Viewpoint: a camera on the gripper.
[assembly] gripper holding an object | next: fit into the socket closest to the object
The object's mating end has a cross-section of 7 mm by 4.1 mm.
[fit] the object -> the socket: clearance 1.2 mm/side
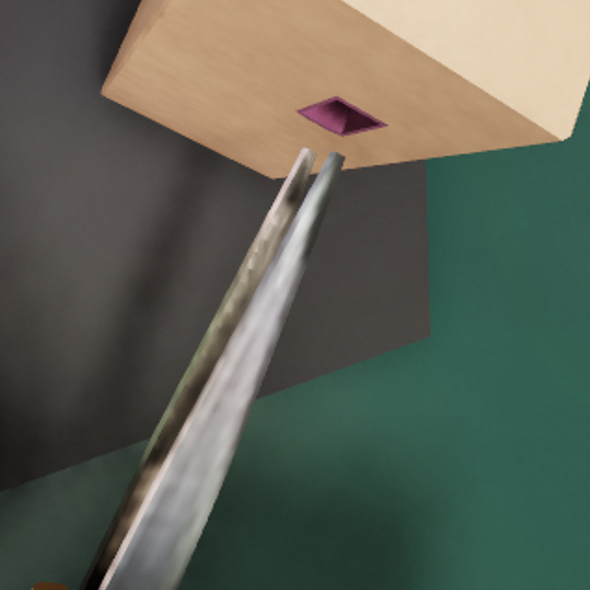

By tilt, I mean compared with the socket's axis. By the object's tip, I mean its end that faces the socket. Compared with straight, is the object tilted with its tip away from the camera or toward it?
It's tilted with its tip toward the camera.
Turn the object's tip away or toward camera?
away
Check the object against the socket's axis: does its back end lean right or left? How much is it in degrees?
Left, 3°
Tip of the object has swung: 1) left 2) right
2
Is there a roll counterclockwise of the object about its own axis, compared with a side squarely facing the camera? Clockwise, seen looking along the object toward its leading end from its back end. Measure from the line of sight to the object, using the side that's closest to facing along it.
No
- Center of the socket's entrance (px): (338,118)
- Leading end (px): (323,152)
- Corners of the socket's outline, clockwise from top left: (300,112), (337,99), (380,124), (340,134)
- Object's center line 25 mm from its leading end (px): (240,337)
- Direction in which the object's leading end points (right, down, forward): [0.41, -0.91, 0.02]
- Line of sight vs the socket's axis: 70°
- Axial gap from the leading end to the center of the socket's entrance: 4.9 mm
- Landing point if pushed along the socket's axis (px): (337,116)
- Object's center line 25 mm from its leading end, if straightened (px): (249,344)
